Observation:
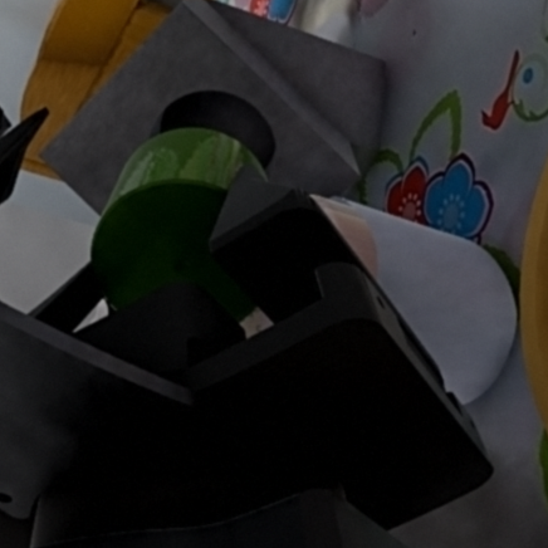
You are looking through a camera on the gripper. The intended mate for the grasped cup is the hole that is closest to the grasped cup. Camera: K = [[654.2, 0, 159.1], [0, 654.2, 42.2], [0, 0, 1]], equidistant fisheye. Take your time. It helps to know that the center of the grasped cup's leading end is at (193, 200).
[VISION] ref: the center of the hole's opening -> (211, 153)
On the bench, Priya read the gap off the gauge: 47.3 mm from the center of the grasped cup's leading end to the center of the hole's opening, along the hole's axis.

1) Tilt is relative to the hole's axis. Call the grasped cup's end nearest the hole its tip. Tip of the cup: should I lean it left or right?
Right.
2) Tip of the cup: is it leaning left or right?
Left.
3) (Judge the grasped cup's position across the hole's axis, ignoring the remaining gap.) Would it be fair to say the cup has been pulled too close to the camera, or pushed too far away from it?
pushed
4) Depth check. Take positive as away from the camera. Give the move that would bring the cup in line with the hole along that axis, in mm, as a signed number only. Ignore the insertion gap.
-2
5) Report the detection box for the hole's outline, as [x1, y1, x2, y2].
[147, 90, 276, 213]
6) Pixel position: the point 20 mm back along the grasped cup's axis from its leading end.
(188, 225)
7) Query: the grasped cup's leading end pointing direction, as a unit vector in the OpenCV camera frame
[0.12, -0.17, 0.98]
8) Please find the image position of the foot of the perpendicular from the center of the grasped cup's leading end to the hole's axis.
(195, 194)
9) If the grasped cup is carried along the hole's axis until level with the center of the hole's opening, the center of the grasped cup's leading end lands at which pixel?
(209, 158)
